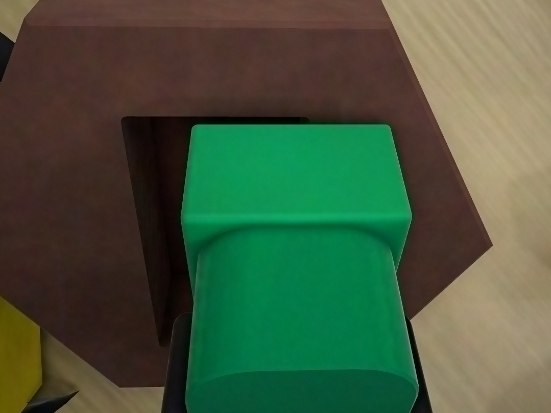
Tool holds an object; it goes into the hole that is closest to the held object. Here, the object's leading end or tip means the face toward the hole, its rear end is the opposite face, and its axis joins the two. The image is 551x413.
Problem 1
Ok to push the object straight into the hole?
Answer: Not yet. Swing the object's rear end 8° towards the camera, pivoting on its leading end. Shift the object 12.6 mm left and 7.0 mm away from the camera. Then slide it straight in.
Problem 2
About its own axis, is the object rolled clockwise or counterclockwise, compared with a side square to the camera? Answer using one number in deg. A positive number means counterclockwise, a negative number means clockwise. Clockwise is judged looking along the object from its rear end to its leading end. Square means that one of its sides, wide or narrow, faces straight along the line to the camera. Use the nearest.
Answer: -3
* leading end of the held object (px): (286, 247)
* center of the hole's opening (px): (223, 249)
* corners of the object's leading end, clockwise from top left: (191, 124), (391, 124), (348, 328), (214, 331)
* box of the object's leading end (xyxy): [191, 124, 391, 331]
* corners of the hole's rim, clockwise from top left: (119, 116), (310, 116), (297, 344), (159, 347)
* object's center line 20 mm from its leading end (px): (290, 343)
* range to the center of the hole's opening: 12.1 cm
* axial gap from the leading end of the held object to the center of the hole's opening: 6.4 mm
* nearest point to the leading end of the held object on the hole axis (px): (221, 272)
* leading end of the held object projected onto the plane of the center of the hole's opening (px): (284, 225)
